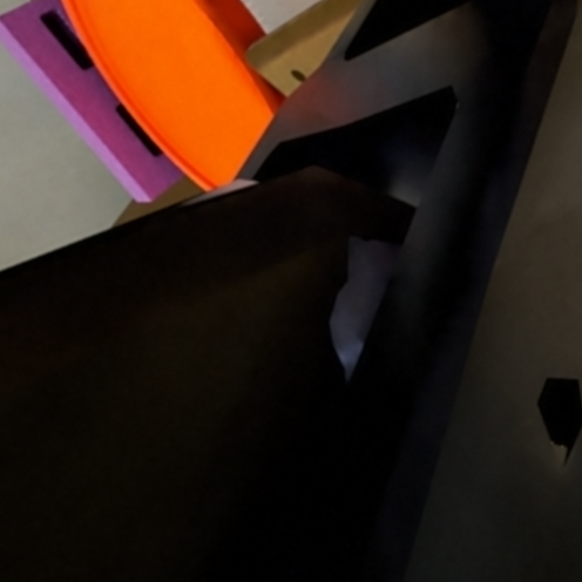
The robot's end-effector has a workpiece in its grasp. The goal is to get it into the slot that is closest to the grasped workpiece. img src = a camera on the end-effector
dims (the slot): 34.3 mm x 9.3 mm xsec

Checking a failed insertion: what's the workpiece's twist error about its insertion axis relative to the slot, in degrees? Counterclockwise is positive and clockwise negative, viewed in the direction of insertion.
12°

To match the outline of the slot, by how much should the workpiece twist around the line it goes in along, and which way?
Clockwise, 12°.

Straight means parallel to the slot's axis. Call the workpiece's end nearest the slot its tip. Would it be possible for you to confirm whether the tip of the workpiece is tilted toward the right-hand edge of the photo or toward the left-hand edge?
It is tilted toward the right-hand edge.

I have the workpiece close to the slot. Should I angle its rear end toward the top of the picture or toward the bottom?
Bottom
